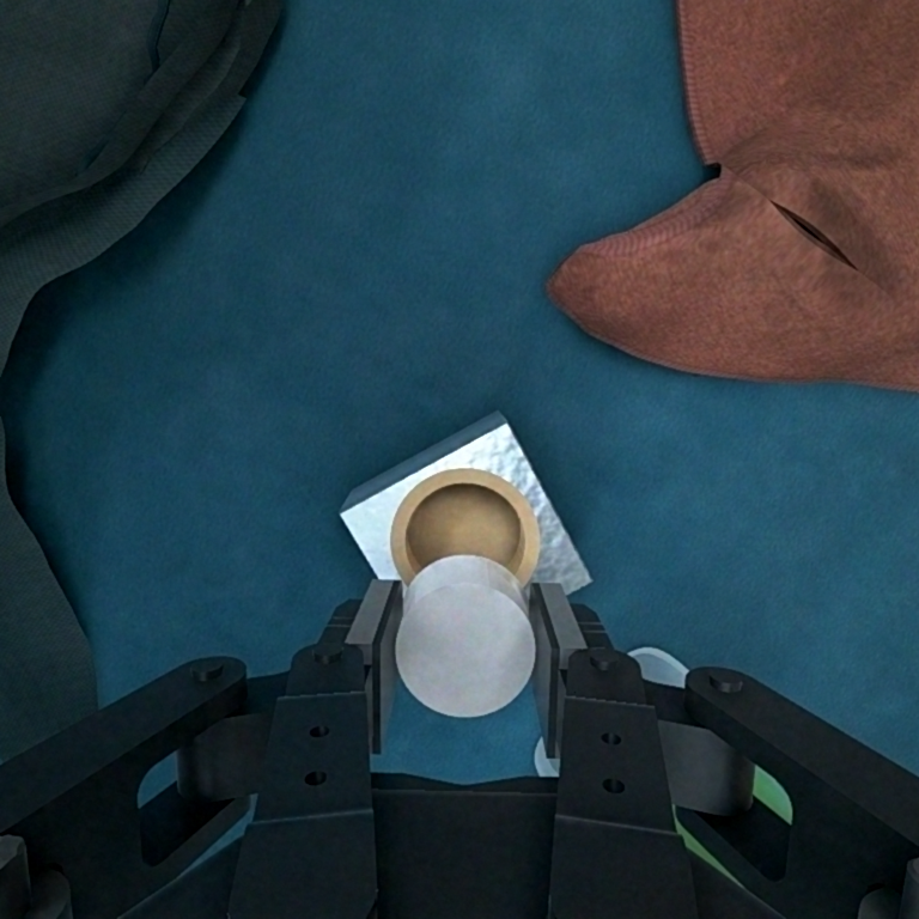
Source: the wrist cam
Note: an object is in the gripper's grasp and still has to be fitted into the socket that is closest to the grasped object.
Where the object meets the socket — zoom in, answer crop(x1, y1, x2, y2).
crop(290, 440, 610, 760)
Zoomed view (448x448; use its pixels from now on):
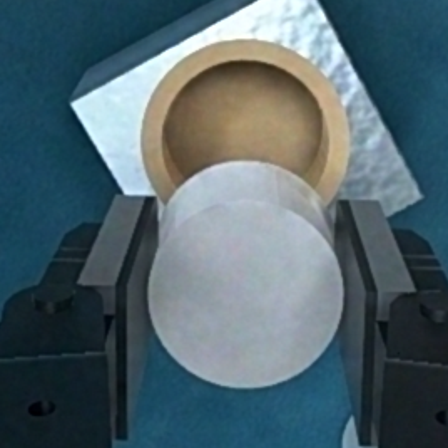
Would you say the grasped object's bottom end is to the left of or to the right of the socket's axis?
left
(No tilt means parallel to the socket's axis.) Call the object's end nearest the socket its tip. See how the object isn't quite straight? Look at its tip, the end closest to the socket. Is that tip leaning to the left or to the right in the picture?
Right
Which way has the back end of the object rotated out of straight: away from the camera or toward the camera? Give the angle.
Toward the camera, 4°
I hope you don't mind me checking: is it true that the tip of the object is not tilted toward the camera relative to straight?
Yes
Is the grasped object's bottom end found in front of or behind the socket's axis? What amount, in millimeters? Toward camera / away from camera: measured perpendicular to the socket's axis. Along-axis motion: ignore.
12.3 mm behind
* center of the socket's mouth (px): [245, 143]
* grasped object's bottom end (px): [247, 252]
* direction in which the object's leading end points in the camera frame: [0.02, -0.11, 0.99]
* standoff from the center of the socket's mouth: 23.6 mm
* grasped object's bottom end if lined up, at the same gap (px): [250, 184]
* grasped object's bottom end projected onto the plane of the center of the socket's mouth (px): [242, 203]
